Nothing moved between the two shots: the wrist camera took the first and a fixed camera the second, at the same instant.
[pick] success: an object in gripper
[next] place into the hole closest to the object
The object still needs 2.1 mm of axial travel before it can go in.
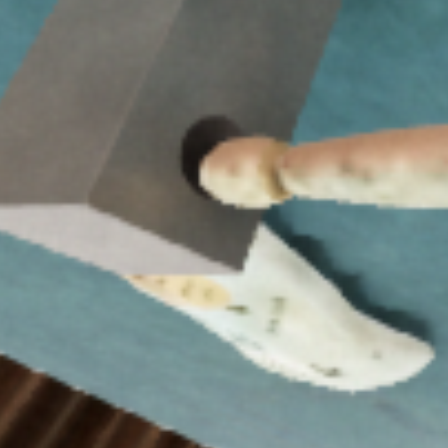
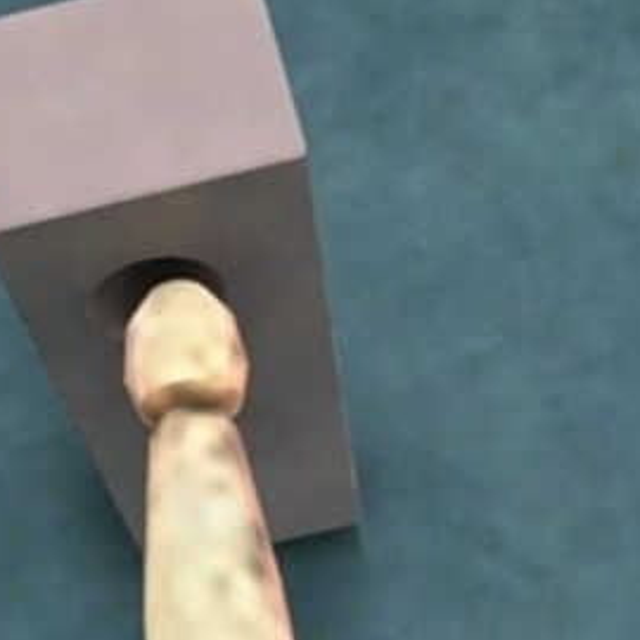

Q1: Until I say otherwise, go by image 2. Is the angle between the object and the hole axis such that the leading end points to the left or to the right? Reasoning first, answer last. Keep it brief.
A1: Leading end at (175,286)
30 mm back along its center line: (204,520)
If it were straight, that would be at (222,511)
The difference has a component of 19.2 px to the left
At about 9.5 px/mm, that's 19.2 / 9.5 = 2.0 mm
Its rear end leans asin(2.0 / 30) = 4° that way, so its leading end points to the right
So: right
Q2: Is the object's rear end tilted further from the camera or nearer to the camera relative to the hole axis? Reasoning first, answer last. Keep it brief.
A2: Leading end at (175,286)
30 mm back along its center line: (204,520)
If it were straight, that would be at (222,511)
The difference has a component of 6.1 px further from the camera
At about 4.33 px/mm, that's 6.1 / 4.33 = 1.4 mm
Its rear end leans asin(1.4 / 30) = 3° that way, so its leading end points nearer to the camera
So: further
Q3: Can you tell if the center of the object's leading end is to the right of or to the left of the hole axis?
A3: right
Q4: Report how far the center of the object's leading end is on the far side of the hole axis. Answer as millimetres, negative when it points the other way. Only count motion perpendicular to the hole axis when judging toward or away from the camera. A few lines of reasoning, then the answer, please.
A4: Image 2: leading end at (175,286), hole at (157,302)
Image 1: leading end at (205,173), hole at (217,157)
Let g be the gap along the axis, d the offset away from image 2's camera, and s the offset to the right in image 2
s ≈ 2.5 mm
In image 2 it looks -1.4 mm out along the axis: 0.8 g + 0.59 d - 0.01 s = -1.4
In image 1 it looks 3.0 mm across the axis (down is positive): -0.84 d - 0.54 s = 3.0
Solving: g = 2.1 mm, d = -5.2 mm
So: -5.2
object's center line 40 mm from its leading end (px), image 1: (396,167)
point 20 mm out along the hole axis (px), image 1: (302,155)
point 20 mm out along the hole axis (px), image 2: (185,443)
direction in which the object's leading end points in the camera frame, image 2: [-0.12, -0.88, 0.45]
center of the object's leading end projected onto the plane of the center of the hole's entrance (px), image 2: (172,272)
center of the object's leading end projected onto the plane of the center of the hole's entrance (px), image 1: (197,173)
